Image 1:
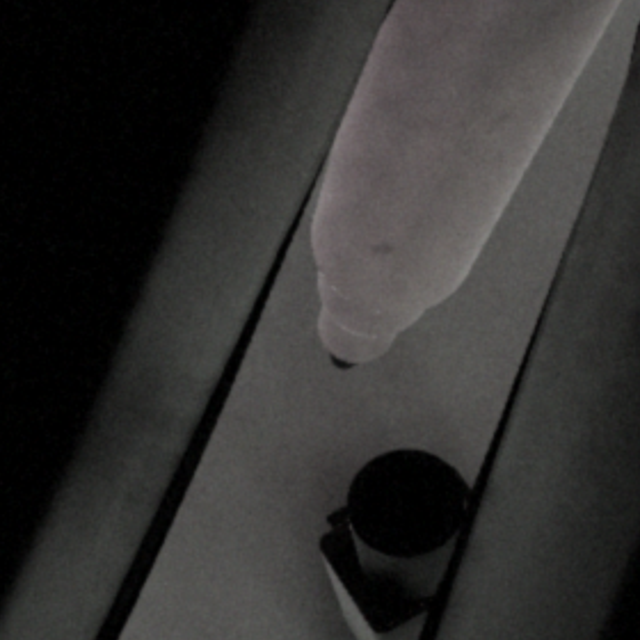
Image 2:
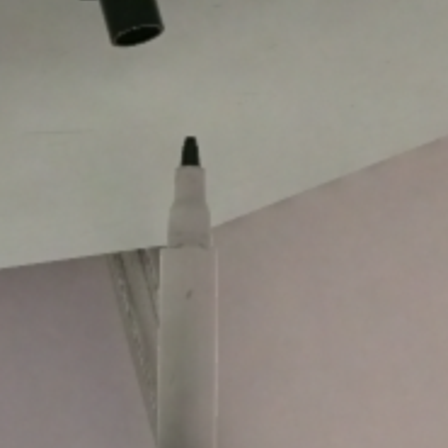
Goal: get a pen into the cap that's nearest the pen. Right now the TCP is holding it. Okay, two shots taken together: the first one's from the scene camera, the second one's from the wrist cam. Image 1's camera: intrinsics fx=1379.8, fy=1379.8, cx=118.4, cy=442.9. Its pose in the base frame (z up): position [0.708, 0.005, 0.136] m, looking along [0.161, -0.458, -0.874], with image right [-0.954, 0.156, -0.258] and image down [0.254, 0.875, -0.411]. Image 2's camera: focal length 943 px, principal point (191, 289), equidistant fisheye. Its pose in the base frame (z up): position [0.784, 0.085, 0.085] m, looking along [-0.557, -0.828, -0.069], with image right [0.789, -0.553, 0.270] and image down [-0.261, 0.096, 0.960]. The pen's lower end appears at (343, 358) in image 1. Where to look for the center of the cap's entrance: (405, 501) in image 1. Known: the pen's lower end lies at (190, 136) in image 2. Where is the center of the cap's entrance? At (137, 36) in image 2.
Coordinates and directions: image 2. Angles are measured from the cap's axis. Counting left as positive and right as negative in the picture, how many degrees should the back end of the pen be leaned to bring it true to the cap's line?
-16°
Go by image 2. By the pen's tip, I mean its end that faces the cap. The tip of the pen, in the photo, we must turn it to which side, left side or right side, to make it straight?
left
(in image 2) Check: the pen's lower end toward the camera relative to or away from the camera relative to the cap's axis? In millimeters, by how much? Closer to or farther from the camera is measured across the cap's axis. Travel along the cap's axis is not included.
Away, 2 mm
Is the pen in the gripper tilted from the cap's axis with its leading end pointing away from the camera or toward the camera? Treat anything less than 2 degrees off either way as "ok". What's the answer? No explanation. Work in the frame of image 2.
ok
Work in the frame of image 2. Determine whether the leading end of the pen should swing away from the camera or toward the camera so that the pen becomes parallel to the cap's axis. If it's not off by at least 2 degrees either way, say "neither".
neither
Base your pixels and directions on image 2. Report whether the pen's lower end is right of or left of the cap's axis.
Right
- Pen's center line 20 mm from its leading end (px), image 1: (398, 225)
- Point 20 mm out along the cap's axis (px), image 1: (382, 387)
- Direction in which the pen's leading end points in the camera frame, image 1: [0.00, 0.31, 0.95]
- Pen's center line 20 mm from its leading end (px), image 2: (188, 261)
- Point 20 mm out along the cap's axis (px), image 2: (170, 151)
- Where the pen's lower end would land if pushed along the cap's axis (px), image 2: (160, 34)
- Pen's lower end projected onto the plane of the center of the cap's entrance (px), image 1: (369, 463)
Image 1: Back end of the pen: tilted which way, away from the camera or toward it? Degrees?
Toward the camera, 9°
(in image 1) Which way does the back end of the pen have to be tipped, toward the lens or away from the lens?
Away from the lens
